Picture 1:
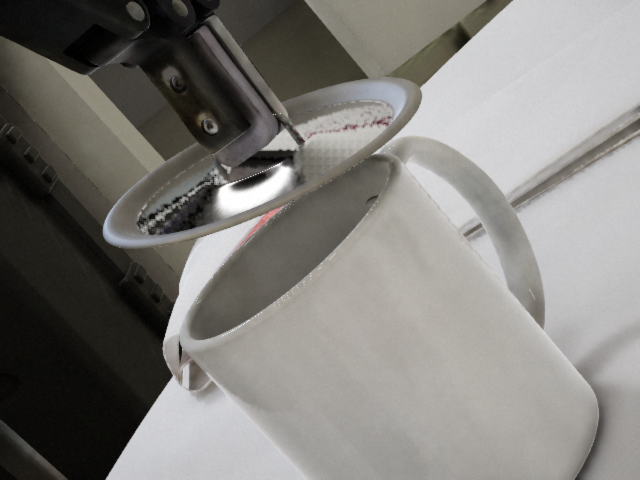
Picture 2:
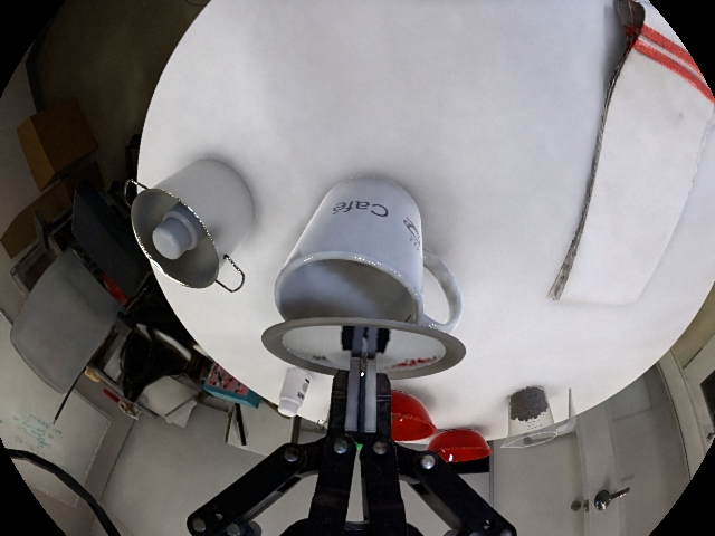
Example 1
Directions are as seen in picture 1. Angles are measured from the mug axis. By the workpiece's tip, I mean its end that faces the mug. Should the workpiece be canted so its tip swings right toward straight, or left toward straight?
Right

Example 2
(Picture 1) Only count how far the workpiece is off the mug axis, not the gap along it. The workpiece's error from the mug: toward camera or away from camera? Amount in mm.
Away from camera, 8.2 mm.

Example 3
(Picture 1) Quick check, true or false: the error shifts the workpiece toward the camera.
False

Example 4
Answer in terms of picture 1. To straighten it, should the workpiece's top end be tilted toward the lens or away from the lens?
Away from the lens, 5 degrees.

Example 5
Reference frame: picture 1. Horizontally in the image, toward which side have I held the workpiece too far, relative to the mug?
The right.

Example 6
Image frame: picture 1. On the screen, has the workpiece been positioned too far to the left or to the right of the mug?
It has been positioned too far to the right.
